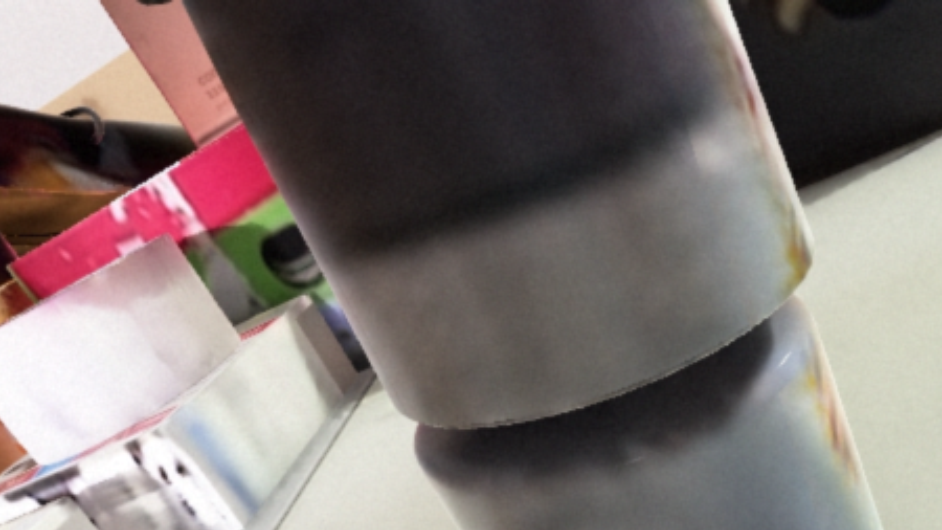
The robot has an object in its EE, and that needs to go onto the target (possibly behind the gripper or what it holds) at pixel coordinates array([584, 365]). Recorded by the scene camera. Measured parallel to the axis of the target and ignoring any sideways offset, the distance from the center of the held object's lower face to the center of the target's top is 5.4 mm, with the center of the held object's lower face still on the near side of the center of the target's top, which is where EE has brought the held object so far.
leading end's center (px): (578, 317)
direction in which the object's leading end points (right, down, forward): [0.43, 0.80, 0.41]
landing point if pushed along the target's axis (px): (599, 362)
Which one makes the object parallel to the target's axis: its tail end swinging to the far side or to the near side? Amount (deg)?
far side, 0.1°
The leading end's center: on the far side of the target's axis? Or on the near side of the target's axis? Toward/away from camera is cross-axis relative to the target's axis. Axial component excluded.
near side
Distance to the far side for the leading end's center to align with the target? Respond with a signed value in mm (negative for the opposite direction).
+1.0
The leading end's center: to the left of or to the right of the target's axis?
right
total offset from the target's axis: 1.8 mm
